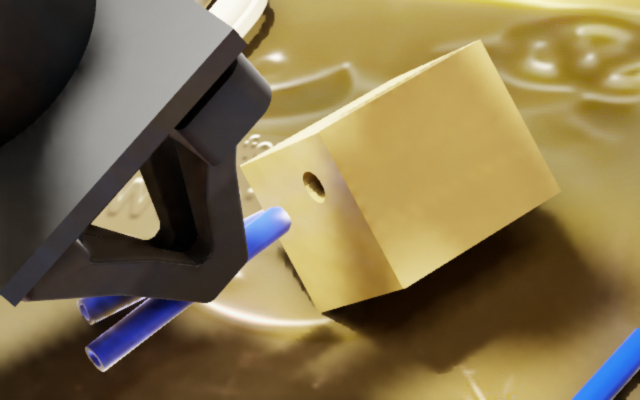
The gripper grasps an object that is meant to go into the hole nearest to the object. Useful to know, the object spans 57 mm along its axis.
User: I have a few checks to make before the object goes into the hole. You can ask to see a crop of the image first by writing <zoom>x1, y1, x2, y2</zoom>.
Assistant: <zoom>230, 160, 340, 270</zoom>
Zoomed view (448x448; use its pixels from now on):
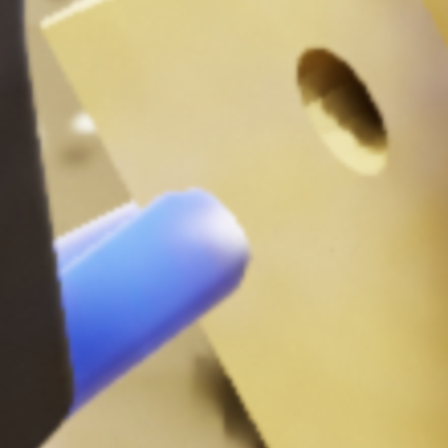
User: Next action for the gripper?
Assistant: Tilt the object's back end 6 deg up in the image and 7 deg towards the camera, pivoting on its leading end. Shift the object 2.2 mm up in the image and 1.9 mm towards the camera. Then guide it straight in.
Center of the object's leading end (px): [225, 223]
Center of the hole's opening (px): [342, 110]
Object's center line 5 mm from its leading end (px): [158, 274]
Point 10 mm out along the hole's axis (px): [207, 189]
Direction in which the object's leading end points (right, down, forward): [0.74, -0.57, 0.36]
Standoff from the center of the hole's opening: 9.2 mm
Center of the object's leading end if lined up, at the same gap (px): [218, 183]
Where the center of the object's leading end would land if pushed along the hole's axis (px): [348, 151]
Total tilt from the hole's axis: 9 deg
